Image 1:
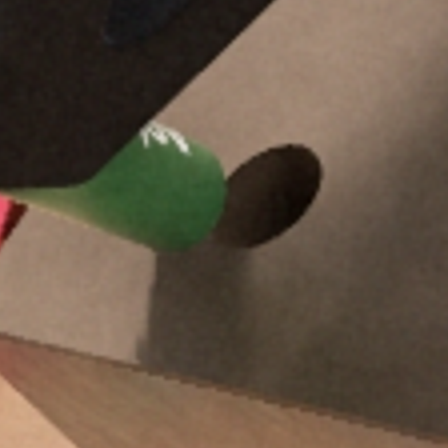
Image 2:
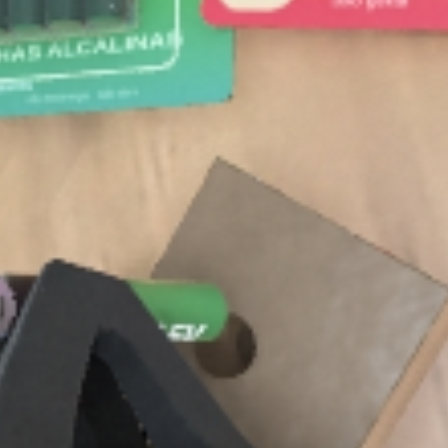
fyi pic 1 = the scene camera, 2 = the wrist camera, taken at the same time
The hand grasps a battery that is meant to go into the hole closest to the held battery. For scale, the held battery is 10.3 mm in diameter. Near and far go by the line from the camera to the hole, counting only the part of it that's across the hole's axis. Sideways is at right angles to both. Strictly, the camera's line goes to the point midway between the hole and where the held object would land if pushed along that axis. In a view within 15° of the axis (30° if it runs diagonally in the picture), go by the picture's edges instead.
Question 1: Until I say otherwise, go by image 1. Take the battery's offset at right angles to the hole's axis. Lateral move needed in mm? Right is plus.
6 mm

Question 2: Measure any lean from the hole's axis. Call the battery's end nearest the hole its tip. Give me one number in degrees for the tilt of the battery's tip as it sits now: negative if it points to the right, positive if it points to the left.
-14°

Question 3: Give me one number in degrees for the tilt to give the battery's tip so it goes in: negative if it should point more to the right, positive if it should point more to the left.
+14°

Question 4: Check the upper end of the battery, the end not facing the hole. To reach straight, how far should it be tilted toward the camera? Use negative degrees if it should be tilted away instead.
-24°

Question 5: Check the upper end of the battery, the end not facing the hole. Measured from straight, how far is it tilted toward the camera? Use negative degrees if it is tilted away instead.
24°
